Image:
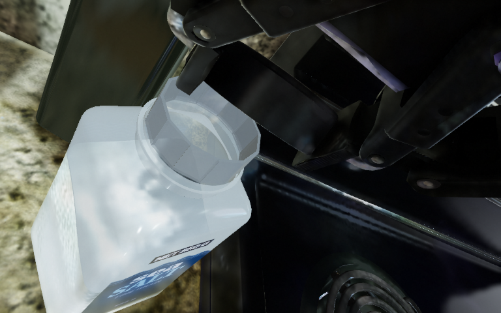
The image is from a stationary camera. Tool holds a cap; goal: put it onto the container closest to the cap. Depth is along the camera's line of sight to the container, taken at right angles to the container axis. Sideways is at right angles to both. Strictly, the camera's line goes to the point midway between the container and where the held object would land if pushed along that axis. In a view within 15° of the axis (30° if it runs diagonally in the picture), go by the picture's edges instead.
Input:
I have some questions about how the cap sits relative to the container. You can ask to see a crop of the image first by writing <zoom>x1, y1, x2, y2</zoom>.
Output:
<zoom>50, 20, 320, 290</zoom>
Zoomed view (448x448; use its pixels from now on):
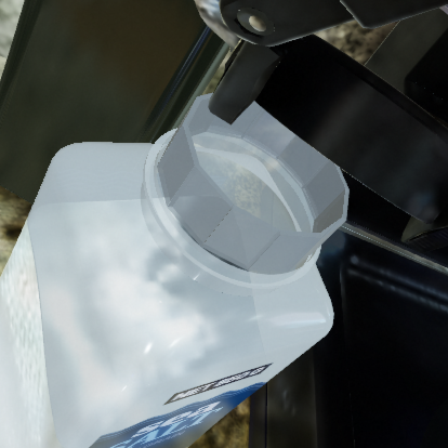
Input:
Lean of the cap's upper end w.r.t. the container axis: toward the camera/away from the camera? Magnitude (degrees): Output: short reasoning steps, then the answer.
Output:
If it were straight, the cap would be seen about 59° from end-on
It's seen about 87° from end-on
Its upper end leans 87 - 59 = 28° away from the camera, so its bottom points toward the camera
Answer: away, 28 deg
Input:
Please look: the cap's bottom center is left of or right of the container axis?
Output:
right
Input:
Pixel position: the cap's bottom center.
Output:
(340, 159)
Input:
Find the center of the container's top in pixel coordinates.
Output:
(273, 159)
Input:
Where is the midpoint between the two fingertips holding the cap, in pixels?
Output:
(329, 160)
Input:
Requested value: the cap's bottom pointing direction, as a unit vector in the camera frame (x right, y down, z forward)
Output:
[-0.58, 0.80, 0.16]
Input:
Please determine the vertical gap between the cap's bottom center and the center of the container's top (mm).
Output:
12.9 mm
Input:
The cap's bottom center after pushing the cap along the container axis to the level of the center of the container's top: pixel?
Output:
(312, 190)
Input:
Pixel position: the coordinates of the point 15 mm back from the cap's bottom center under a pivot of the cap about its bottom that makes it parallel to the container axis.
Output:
(377, 118)
